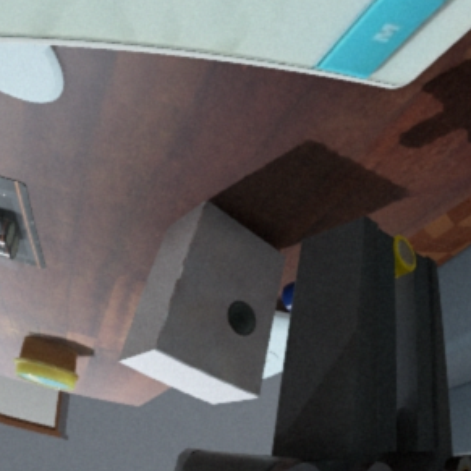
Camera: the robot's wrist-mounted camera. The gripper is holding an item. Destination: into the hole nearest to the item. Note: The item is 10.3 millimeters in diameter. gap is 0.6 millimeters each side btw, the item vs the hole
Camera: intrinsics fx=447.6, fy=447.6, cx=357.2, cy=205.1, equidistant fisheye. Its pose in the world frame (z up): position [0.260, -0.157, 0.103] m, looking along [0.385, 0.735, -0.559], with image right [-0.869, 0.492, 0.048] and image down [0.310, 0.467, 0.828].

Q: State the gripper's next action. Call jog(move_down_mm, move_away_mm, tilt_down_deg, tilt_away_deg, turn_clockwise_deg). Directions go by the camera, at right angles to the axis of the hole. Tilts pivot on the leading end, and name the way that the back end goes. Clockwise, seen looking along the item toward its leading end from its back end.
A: jog(0.1, 9.4, 1, -1, 0)
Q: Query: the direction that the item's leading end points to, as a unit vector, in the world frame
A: [0.99, 0.16, 0.02]
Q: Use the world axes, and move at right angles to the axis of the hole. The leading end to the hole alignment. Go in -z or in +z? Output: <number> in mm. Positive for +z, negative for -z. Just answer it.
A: -4.7
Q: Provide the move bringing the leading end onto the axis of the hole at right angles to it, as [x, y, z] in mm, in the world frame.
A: [-1.4, 8.0, -4.7]
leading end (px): (289, 300)
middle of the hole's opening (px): (242, 318)
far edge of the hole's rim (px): (252, 314)
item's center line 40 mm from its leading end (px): (393, 257)
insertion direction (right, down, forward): [-0.77, 0.39, 0.50]
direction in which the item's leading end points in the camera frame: [-0.78, 0.40, 0.49]
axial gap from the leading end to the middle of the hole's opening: 36.3 mm
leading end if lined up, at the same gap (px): (308, 293)
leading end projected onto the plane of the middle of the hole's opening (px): (224, 324)
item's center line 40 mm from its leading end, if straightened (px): (393, 260)
